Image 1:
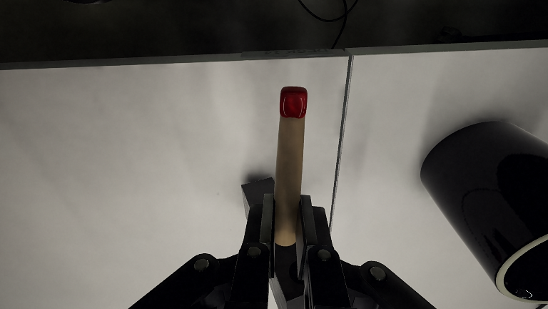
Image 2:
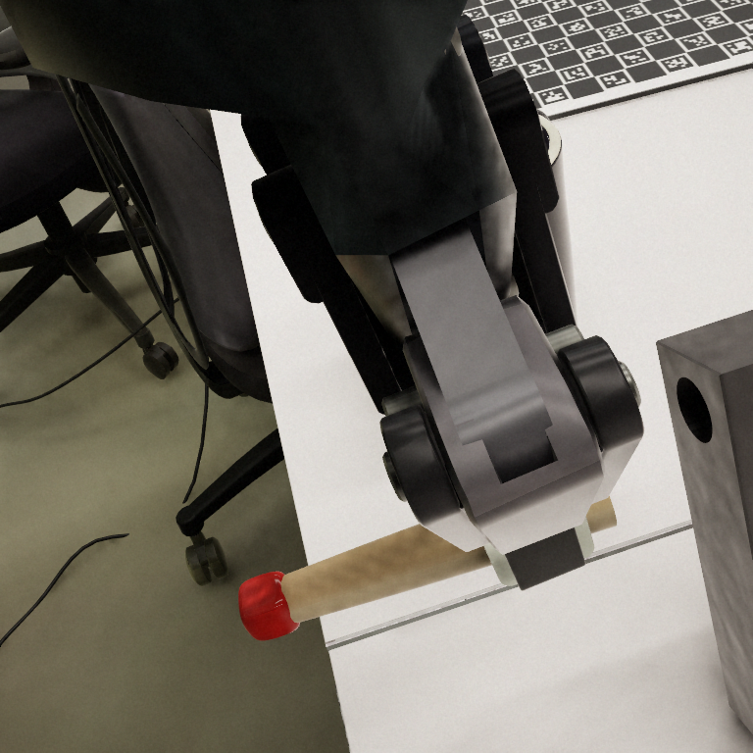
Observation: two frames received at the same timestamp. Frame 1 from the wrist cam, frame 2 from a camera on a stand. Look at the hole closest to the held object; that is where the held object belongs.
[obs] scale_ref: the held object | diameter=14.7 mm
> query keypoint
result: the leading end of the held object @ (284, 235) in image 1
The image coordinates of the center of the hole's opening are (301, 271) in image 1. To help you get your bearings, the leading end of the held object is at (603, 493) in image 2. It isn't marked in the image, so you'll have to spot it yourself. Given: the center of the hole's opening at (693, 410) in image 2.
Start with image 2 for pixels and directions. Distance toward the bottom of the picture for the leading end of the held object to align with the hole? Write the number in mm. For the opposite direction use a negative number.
-11.1
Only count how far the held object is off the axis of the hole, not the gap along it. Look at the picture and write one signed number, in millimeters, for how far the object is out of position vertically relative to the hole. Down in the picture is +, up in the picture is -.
+11.1 mm
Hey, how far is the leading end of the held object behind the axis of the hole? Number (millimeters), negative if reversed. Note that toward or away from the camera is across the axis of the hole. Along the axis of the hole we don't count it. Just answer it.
-2.3
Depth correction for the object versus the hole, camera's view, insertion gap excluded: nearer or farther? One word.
farther
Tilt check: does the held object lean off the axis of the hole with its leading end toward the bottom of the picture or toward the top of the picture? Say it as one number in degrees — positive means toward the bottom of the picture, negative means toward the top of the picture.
0
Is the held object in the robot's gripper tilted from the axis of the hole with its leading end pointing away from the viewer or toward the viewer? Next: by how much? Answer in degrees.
toward, 6 degrees
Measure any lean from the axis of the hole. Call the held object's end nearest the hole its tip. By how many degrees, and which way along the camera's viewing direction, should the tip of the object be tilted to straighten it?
6° away from the camera
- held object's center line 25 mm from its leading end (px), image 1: (286, 201)
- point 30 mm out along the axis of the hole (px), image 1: (302, 240)
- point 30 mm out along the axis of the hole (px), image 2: (568, 451)
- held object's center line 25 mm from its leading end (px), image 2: (495, 530)
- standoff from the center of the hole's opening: 26.6 mm
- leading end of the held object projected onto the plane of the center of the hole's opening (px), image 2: (716, 455)
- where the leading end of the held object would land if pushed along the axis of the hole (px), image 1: (285, 263)
